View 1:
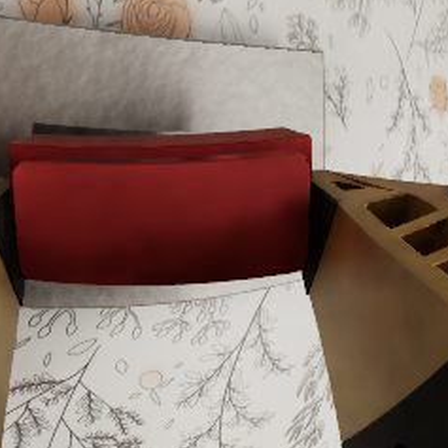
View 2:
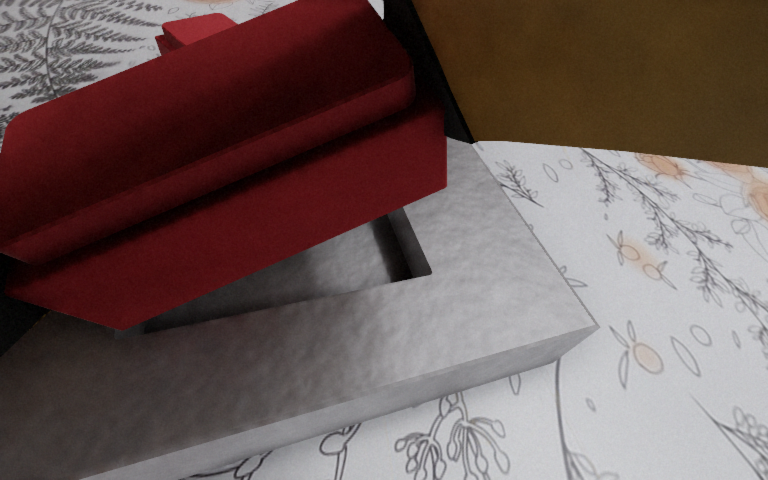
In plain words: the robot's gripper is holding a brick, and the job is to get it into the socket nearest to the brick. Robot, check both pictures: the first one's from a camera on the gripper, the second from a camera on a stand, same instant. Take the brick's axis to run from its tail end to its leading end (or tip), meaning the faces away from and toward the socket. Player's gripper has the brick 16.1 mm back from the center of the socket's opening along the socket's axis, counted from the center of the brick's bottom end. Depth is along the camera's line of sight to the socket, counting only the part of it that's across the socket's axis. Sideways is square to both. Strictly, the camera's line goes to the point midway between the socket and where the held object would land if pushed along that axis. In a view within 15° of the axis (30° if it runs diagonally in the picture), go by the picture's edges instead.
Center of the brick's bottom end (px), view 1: (161, 196)
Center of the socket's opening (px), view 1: (145, 187)
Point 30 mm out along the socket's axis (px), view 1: (186, 206)
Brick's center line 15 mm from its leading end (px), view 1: (161, 213)
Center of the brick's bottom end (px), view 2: (268, 193)
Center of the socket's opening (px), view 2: (281, 242)
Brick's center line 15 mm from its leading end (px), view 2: (228, 141)
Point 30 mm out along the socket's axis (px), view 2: (263, 135)
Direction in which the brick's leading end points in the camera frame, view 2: [0.16, 0.46, 0.87]
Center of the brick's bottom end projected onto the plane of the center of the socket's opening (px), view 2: (277, 243)
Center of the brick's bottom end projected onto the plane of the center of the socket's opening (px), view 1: (142, 186)
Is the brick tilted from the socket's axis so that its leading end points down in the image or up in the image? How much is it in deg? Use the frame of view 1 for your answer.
13.2 deg up
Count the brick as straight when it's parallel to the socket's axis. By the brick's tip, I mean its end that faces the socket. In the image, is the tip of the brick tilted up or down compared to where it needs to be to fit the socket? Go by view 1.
up
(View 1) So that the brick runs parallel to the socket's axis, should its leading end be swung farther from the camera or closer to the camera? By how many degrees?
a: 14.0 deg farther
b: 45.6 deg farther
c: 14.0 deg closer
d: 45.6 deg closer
c
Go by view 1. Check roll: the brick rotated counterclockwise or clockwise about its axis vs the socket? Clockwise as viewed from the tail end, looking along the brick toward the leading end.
Counterclockwise
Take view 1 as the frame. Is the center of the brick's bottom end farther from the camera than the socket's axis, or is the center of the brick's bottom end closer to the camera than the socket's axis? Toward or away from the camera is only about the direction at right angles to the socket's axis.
Closer
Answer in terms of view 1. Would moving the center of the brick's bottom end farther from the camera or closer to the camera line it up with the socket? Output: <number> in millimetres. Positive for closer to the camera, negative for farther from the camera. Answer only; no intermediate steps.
-1
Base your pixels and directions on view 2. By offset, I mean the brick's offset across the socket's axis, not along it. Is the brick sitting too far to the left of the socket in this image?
Yes
